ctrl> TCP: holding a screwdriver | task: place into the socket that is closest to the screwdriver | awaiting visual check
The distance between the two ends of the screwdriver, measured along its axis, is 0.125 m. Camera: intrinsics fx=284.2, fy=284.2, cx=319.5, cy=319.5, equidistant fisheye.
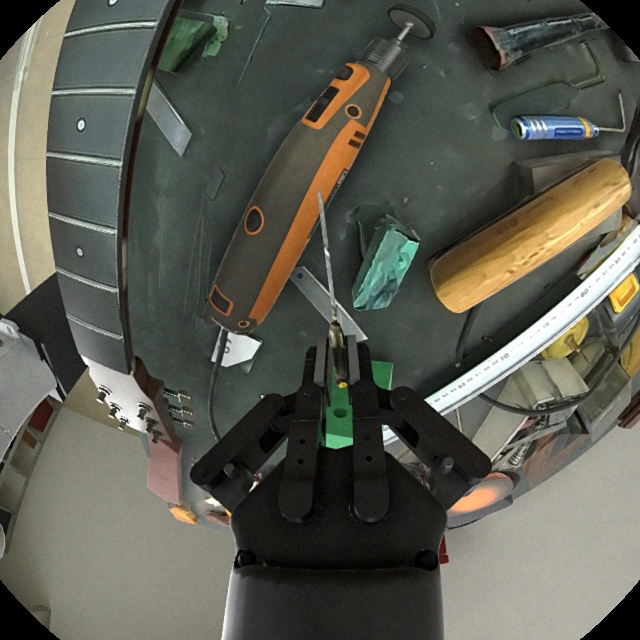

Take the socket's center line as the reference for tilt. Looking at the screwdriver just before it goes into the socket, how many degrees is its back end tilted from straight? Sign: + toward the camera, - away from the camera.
-2.2°
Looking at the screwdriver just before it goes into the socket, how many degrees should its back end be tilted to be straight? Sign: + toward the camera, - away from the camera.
+2.2°
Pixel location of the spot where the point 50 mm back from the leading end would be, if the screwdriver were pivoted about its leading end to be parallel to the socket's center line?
(336, 326)
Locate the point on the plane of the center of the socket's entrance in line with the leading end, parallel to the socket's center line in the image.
(344, 412)
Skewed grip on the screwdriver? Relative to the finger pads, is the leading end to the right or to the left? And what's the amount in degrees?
Right, 0.2°
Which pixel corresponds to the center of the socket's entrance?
(340, 412)
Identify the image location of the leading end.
(342, 385)
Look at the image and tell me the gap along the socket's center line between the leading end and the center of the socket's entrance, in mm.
32.3 mm
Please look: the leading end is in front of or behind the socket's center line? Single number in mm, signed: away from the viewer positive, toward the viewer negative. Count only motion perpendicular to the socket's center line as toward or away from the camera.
-0.1
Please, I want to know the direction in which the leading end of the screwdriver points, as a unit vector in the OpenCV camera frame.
[0.13, 0.83, 0.55]
